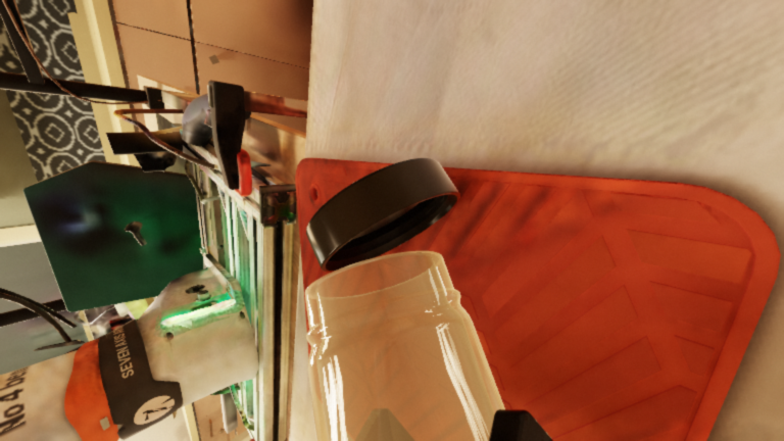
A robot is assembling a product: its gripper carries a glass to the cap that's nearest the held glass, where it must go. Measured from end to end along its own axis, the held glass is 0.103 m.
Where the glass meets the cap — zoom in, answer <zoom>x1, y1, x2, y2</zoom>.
<zoom>150, 81, 510, 441</zoom>
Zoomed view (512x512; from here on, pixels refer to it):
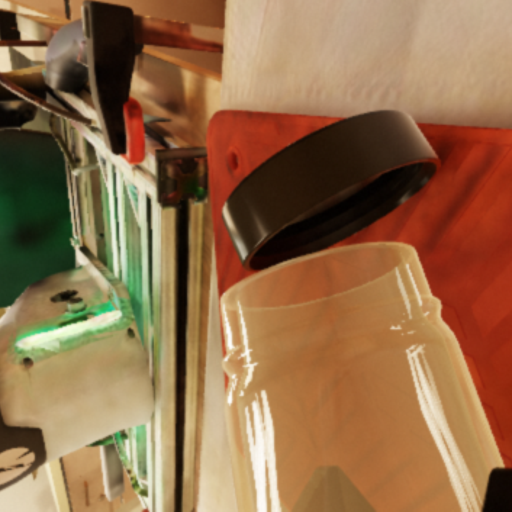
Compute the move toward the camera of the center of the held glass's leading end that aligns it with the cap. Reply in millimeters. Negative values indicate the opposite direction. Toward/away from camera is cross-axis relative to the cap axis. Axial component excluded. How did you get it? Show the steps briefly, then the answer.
Leading end at (321, 281), cap at (345, 220)
Gap along the axis ≈ 9.3 mm
Pushed straight in, it lands at (303, 245)
Its miss has a component of 2.5 px away from the camera
Scale that way ≈ 0.82 px/mm
Offset = 2.5 / 0.82 = 3.0 mm
=> 3.0
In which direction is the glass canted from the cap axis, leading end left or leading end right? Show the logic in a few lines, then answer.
Leading end at (321, 281)
30 mm back along its center line: (358, 429)
If it were straight, that would be at (387, 410)
The difference has a component of 31.7 px left
At about 5.03 px/mm, that's 31.7 / 5.03 = 6.3 mm
Its tail end leans asin(6.3 / 30) = 12° that way, so its leading end points right
=> right
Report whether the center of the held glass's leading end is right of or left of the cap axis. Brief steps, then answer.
Leading end at (321, 281), cap at (345, 220)
Gap along the axis ≈ 9.3 mm
Pushed straight in, it lands at (303, 245)
Its miss has a component of 48.8 px left
Scale that way ≈ 4.33 px/mm
Offset = 48.8 / 4.33 = 11.3 mm
=> left
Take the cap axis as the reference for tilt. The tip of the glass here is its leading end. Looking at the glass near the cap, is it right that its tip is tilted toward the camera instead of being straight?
No
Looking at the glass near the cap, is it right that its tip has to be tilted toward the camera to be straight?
Yes
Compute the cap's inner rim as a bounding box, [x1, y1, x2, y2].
[249, 161, 436, 269]
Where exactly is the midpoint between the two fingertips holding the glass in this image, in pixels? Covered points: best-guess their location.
(433, 489)
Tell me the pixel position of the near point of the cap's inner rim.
(341, 192)
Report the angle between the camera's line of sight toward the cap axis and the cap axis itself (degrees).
79
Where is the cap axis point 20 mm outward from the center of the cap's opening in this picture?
(389, 300)
